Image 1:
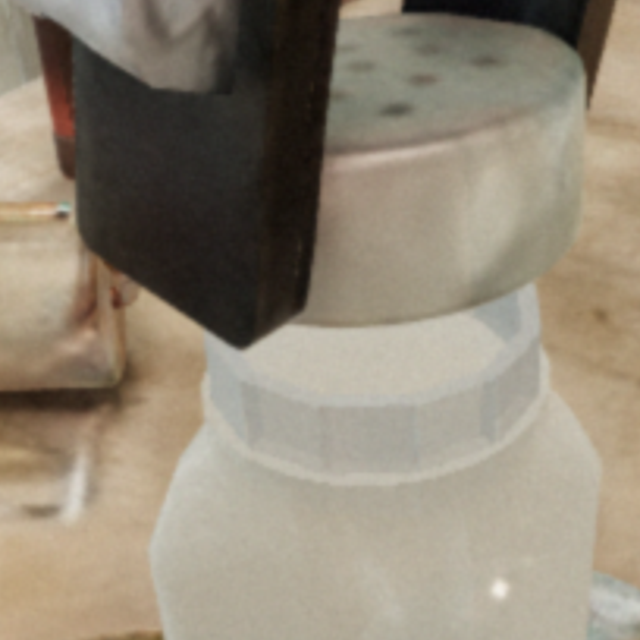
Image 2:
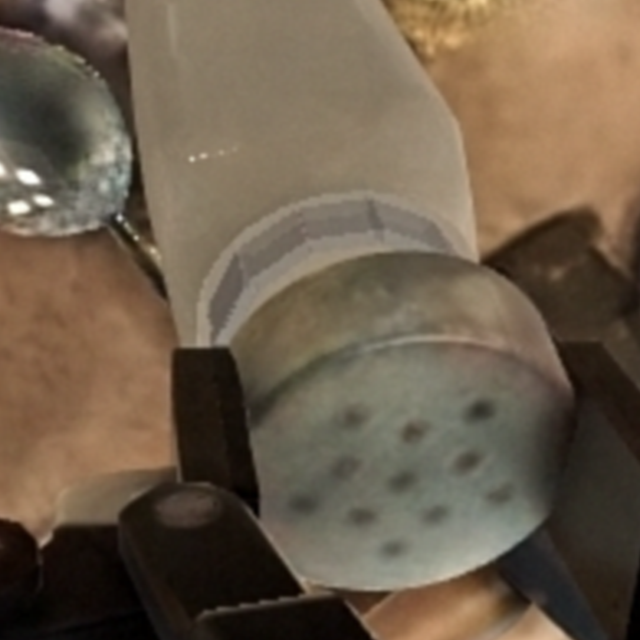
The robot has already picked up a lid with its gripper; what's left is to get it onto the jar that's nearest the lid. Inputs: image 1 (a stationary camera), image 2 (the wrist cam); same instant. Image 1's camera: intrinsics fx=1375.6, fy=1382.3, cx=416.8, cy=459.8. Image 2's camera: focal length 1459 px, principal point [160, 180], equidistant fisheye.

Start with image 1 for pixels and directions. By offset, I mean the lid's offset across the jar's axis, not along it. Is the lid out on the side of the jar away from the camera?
No
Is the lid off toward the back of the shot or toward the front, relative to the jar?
Toward the front
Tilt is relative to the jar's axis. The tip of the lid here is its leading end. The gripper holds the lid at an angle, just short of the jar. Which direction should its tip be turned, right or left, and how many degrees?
Left, 3 degrees
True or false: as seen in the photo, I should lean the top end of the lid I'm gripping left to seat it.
False
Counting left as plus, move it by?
1.0 mm
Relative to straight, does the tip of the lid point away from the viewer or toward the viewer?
toward
